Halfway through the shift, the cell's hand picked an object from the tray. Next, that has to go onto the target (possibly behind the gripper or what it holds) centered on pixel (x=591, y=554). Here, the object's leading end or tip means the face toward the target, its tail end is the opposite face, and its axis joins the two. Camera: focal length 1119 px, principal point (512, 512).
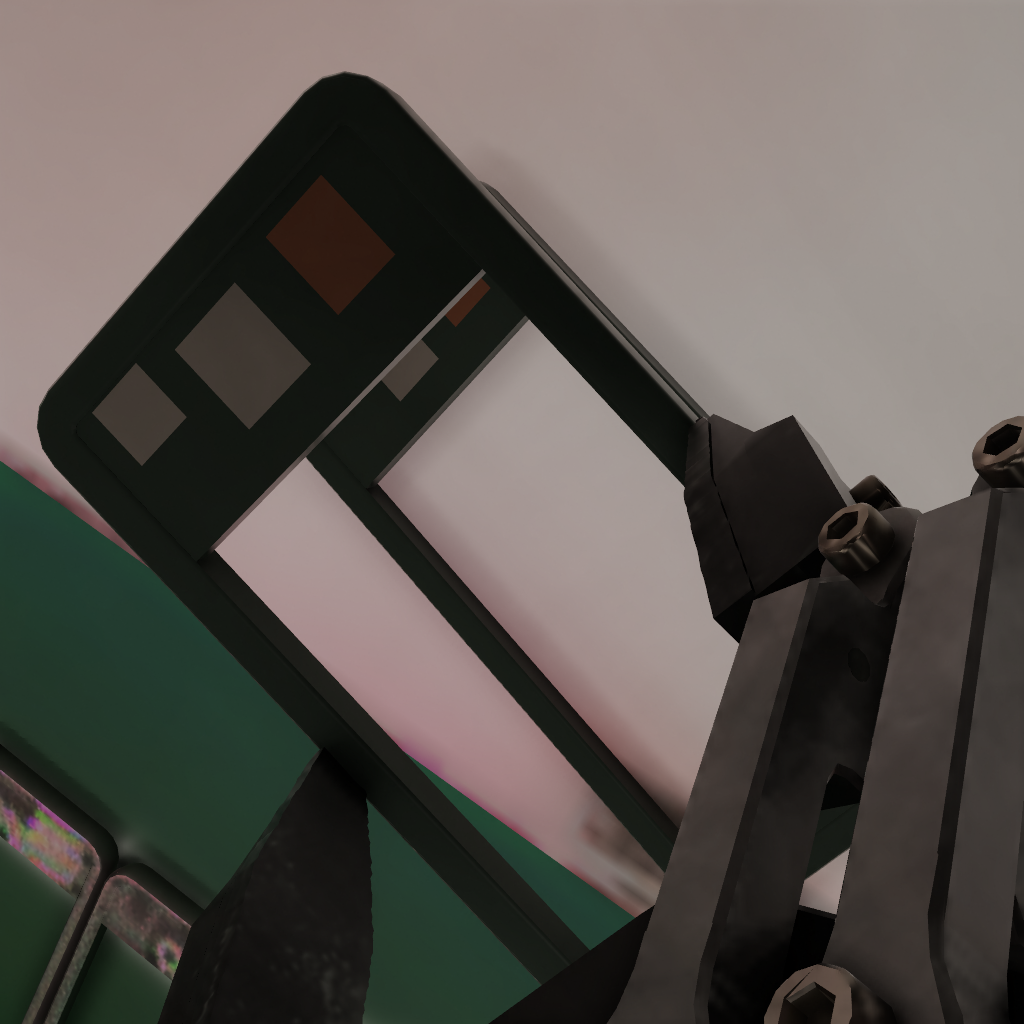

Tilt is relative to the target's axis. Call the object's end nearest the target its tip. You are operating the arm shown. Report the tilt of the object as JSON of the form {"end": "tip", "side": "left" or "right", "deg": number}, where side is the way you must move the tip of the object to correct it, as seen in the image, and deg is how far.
{"end": "tip", "side": "right", "deg": 10}

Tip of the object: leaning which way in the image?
Left

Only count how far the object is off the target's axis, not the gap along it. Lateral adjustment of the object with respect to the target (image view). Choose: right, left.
Left

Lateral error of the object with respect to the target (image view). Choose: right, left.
Right

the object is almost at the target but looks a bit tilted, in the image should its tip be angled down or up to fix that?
its tip should be angled down.

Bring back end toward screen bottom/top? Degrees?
Toward screen top, 3°

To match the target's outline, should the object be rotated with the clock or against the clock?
against

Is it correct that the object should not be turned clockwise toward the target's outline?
Yes

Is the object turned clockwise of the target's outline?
Yes.
